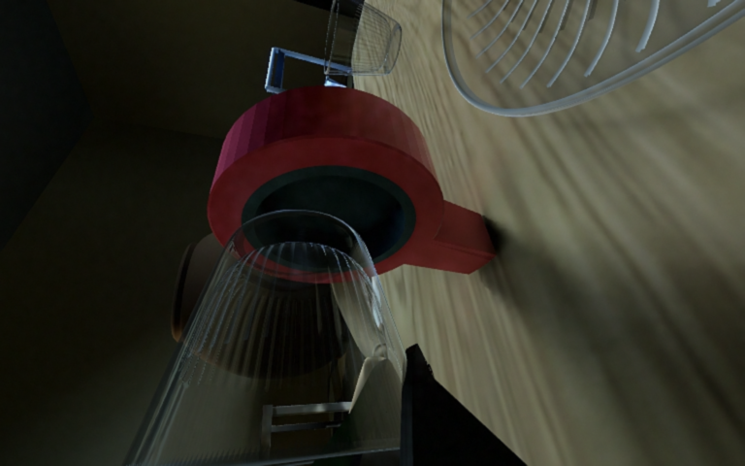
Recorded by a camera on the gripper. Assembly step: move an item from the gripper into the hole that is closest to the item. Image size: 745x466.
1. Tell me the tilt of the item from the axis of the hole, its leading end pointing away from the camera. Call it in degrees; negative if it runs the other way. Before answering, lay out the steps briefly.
If it were straight, the item would be seen about 56° from end-on
It's seen about 57° from end-on
Its tail end leans 57 - 56 = 1° away from the camera, so its leading end points towards the camera
So: -1
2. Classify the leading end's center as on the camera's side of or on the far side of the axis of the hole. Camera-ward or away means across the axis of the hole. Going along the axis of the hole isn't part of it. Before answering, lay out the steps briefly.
Leading end at [299, 247], hole at [331, 230]
Gap along the axis ≈ 6.1 mm
Pushed straight in, it lands at [299, 236]
Its miss has a component of 6.6 px away from the camera
Scale that way ≈ 1.33 px/mm
Offset = 6.6 / 1.33 = 5.0 mm
So: Far side
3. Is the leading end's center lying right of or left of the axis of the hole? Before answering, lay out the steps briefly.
Leading end at [299, 247], hole at [331, 230]
Gap along the axis ≈ 6.1 mm
Pushed straight in, it lands at [299, 236]
Its miss has a component of 32.2 px left
Scale that way ≈ 2.25 px/mm
Offset = 32.2 / 2.25 = 14.3 mm
So: Left
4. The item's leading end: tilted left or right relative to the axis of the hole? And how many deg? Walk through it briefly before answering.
Leading end at [299, 247]
50 mm back along its center line: [295, 366]
If it were straight, that would be at [294, 365]
The difference has a component of 1.1 px right
At about 2.92 px/mm, that's 1.1 / 2.92 = 0.4 mm
Its tail end leans asin(0.4 / 50) = 0° that way
So: 0°
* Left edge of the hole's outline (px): [254, 229]
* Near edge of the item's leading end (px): [296, 207]
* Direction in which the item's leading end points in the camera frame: [-0.10, -0.81, 0.57]
